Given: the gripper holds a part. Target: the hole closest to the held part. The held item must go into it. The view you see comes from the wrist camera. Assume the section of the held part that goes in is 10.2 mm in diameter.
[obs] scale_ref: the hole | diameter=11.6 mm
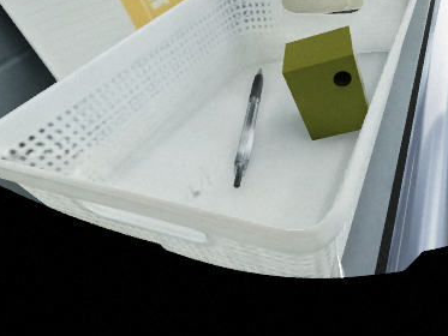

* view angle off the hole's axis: 34 degrees
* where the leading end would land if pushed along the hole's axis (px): [328, 88]
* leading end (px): [336, 255]
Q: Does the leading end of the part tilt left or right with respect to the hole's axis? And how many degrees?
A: Hard to tell from this view: somewhere between 13 degrees left and 17 degrees right. A closer look or another angle would help.
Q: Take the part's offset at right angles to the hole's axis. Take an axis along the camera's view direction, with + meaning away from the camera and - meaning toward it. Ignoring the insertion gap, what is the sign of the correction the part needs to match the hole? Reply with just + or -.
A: -
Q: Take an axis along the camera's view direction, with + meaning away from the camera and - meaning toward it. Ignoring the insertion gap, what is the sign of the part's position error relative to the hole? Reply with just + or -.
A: +
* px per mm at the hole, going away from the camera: 1.3
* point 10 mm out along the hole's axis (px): [343, 88]
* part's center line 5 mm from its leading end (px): [337, 267]
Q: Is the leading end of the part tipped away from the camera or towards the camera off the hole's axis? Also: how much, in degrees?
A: Hard to tell from this view: somewhere between 15 degrees towards and 17 degrees away. A closer look or another angle would help.
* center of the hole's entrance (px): [342, 79]
